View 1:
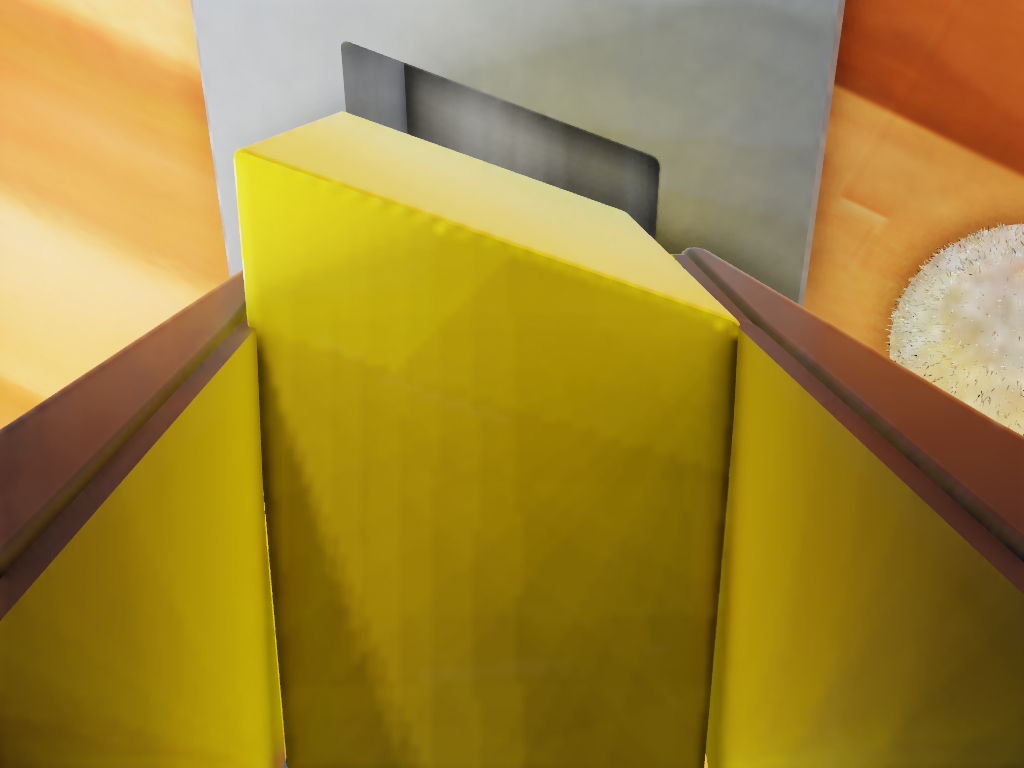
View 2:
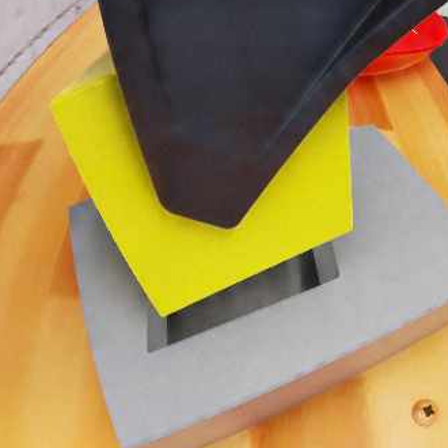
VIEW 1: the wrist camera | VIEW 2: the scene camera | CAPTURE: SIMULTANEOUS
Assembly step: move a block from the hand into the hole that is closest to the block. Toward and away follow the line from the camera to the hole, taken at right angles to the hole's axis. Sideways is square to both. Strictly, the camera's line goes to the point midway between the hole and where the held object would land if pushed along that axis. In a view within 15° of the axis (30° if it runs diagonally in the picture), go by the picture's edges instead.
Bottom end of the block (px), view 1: (487, 362)
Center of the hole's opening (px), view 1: (501, 306)
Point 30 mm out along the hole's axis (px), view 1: (415, 448)
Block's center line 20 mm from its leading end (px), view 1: (491, 438)
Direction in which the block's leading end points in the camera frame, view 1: [-0.04, -0.32, 0.95]
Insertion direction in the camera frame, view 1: [0.21, -0.43, 0.88]
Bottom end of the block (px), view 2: (256, 222)
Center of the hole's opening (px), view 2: (241, 246)
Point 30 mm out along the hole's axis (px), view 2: (239, 132)
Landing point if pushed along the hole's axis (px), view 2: (256, 241)
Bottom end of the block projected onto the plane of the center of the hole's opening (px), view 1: (501, 337)
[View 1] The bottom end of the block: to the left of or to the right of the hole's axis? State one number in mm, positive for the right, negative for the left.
1.7
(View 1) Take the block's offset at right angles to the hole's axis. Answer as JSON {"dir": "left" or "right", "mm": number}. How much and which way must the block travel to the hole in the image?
{"dir": "left", "mm": 1.7}
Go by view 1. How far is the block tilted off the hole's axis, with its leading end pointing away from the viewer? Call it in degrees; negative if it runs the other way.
13
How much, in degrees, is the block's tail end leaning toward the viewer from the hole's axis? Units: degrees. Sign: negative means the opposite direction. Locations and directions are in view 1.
13
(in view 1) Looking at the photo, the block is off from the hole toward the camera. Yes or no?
No
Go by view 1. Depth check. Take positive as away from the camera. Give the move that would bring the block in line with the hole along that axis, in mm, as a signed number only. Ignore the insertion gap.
-3.0
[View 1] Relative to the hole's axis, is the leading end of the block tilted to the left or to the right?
Left
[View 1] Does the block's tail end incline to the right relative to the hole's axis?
Yes
